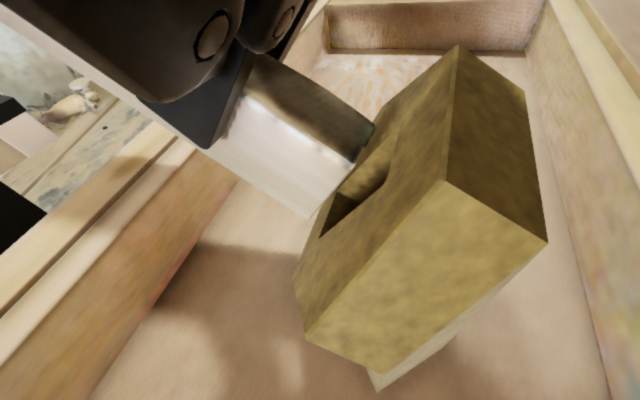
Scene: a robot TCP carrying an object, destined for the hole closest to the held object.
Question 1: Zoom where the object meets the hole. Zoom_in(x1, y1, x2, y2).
zoom_in(180, 60, 420, 300)
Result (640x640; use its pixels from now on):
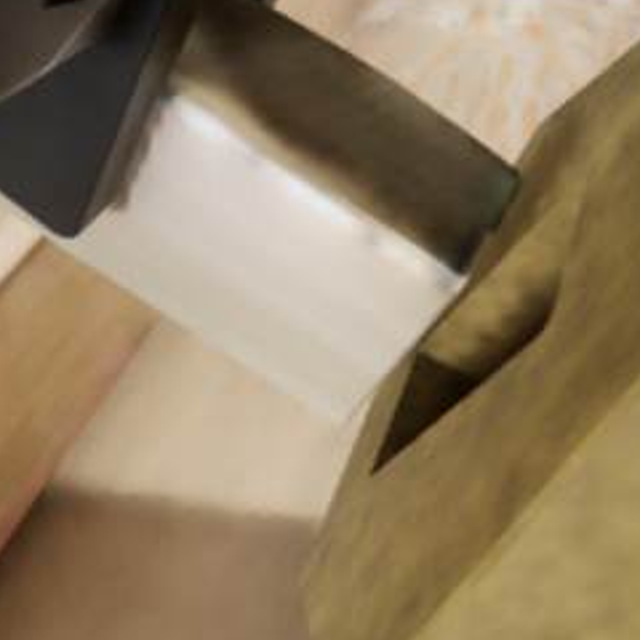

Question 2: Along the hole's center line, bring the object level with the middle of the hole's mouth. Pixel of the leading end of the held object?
[459, 329]

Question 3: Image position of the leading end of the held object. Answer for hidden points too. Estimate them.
[427, 311]

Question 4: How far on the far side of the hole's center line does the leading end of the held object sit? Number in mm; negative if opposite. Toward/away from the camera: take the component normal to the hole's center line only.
+5.6

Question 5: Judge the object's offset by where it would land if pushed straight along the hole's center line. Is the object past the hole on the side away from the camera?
Yes

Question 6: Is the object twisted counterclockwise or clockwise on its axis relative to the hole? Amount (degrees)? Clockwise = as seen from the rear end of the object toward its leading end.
3° clockwise

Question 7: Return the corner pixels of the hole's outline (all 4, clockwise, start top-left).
[591, 163], [548, 329], [368, 479], [419, 347]

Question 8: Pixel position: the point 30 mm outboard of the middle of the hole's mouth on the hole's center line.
[217, 199]

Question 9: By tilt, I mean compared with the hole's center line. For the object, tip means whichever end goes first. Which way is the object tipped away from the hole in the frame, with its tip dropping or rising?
dropping

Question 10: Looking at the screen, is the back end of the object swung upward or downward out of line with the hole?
upward

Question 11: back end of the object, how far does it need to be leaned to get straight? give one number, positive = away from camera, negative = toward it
-5°

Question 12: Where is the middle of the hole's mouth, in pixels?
[466, 340]

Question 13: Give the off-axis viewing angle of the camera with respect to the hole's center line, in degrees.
76
